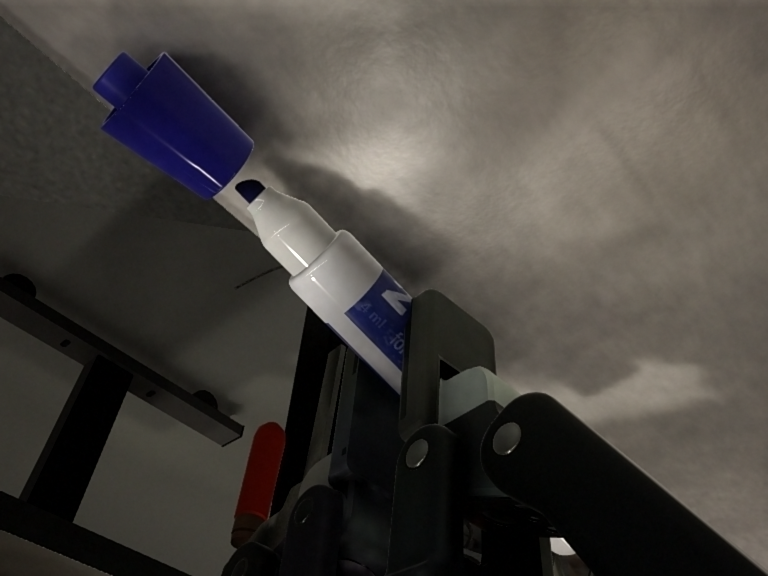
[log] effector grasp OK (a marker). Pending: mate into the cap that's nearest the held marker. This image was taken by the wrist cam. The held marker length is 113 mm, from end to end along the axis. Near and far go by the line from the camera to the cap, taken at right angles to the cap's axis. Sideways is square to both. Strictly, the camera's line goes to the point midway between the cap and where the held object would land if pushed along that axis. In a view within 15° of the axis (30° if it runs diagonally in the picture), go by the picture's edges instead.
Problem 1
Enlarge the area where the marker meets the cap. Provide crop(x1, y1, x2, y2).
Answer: crop(140, 130, 360, 350)
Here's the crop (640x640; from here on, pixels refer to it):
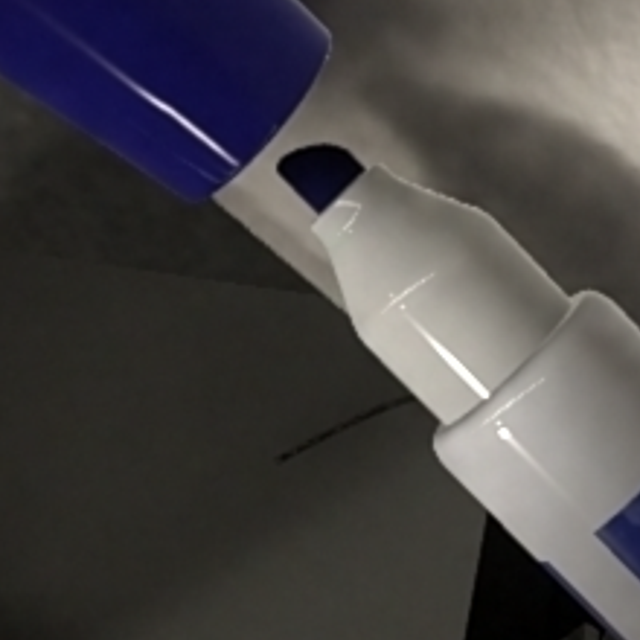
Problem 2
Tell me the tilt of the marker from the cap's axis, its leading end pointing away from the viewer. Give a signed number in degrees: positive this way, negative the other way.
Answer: 17
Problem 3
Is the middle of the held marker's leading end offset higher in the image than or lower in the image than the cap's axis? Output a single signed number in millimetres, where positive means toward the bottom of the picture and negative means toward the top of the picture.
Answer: 0.6
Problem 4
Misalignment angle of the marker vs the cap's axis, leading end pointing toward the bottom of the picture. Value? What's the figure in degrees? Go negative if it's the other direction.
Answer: -6
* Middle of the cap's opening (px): [258, 116]
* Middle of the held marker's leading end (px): [288, 151]
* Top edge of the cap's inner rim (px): [320, 42]
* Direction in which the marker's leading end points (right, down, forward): [-0.68, -0.71, -0.21]
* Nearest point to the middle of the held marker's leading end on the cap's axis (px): [293, 145]
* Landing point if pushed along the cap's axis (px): [252, 122]
